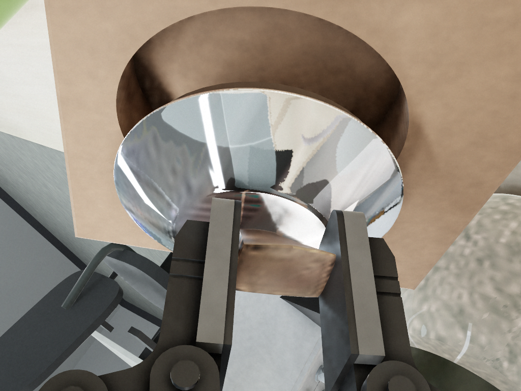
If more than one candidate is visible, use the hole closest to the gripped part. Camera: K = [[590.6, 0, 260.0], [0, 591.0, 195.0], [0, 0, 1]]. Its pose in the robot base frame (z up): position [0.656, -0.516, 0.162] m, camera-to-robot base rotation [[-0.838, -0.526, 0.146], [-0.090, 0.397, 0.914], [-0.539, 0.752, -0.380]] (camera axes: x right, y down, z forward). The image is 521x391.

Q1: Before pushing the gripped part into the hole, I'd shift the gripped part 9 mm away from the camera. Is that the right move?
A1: No. That move goes the wrong way. Move the gripped part 9 mm toward the camera. Then guide it straight in.
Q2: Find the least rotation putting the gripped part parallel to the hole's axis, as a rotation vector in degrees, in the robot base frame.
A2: [-1, 0, -1]
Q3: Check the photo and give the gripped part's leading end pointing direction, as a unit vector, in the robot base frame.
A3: [0.44, 0.25, -0.86]
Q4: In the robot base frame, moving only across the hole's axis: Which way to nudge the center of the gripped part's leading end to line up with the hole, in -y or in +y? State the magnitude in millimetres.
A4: -y, 8 mm
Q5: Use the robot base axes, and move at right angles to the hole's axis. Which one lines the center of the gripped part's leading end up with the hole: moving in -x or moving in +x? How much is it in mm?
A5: +x, 2 mm
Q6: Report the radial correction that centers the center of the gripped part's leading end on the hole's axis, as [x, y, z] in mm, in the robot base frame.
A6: [2.0, -8.4, -1.3]
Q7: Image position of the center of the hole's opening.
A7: (260, 131)
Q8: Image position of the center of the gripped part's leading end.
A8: (259, 178)
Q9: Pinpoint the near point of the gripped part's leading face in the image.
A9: (269, 81)
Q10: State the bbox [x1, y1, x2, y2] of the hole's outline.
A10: [116, 6, 408, 215]
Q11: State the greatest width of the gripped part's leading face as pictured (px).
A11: 254 px
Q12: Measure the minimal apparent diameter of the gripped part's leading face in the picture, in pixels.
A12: 165 px
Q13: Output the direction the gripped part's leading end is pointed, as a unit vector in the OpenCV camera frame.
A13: [0.07, -0.78, 0.62]
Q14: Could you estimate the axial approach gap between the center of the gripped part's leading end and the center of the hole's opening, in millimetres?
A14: 10 mm
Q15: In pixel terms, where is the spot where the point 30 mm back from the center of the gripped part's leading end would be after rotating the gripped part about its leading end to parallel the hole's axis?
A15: (250, 269)
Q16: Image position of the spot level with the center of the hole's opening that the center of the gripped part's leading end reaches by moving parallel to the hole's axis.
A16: (261, 151)
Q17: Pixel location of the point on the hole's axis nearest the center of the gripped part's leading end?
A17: (258, 158)
